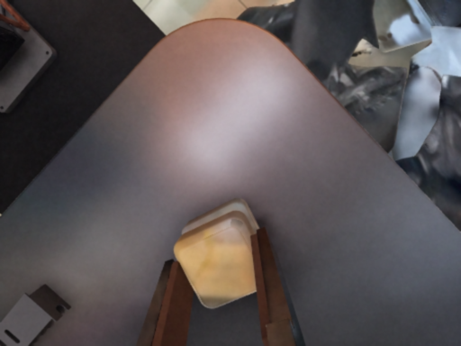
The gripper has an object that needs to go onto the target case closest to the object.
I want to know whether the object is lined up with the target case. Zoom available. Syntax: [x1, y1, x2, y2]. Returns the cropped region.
[120, 170, 280, 330]
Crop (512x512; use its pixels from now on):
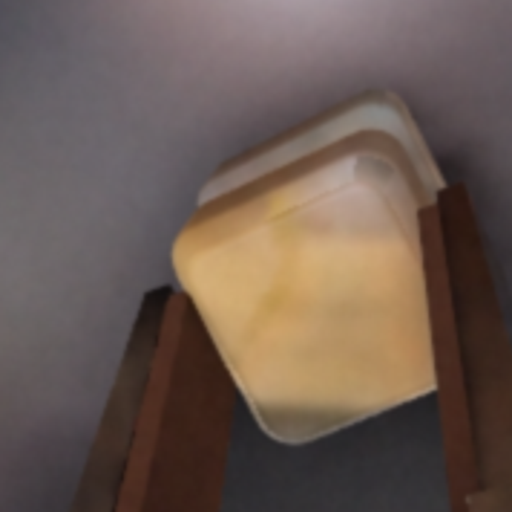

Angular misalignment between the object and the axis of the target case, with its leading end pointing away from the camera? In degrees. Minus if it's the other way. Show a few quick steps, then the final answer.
If it were straight, the object would be seen about 24° from end-on
It's seen about 26° from end-on
Its back end leans 26 - 24 = 2° farther from the camera, so its leading end points closer to the camera
Answer: -2

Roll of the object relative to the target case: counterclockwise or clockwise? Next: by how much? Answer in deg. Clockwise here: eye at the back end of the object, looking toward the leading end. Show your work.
Across its leading end, its midline runs from [233, 315] to [443, 220]
Matched to the target case, that would run from [234, 316] to [443, 220]
So it's rolled about 0°
Answer: 0 degrees

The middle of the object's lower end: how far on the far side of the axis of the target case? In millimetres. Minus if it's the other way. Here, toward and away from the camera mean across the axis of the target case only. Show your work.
Leading end at [336, 269], target case at [336, 254]
Gap along the axis ≈ 0.9 mm
Pushed straight on, it lands at [337, 266]
Its miss has a component of 11.5 px farther from the camera
Scale that way ≈ 6.76 px/mm
Offset = 11.5 / 6.76 = 1.7 mm
Answer: 1.7

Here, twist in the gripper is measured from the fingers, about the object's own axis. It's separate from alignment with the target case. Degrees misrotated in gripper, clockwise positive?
-5°

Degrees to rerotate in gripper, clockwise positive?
+5°

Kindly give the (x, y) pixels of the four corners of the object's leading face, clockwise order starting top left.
[177, 213], [388, 113], [497, 325], [288, 414]

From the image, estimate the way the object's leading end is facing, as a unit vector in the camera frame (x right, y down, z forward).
[0.10, -0.16, 0.98]

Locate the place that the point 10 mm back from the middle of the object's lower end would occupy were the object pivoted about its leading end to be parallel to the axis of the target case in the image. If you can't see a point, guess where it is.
[329, 300]
